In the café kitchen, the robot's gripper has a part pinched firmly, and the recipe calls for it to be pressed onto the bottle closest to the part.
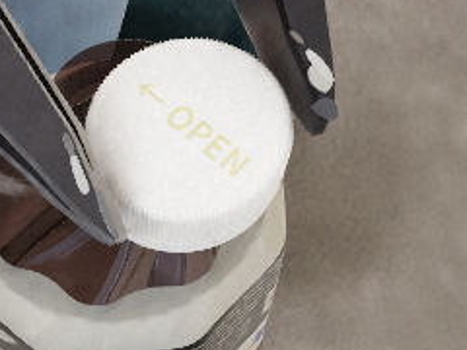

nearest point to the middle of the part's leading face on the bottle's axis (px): [125, 95]
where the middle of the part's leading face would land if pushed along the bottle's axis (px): [185, 167]
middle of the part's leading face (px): [186, 160]
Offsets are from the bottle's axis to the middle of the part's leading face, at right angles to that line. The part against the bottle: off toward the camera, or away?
toward the camera
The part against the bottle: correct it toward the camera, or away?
away
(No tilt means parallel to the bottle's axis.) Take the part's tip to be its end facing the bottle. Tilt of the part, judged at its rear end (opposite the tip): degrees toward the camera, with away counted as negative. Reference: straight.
4°
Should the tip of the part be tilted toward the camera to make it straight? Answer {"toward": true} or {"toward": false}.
{"toward": true}
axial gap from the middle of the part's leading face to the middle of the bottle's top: 2.9 mm
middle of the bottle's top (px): [125, 103]
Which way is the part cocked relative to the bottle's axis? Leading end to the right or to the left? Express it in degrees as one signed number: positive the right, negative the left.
-2
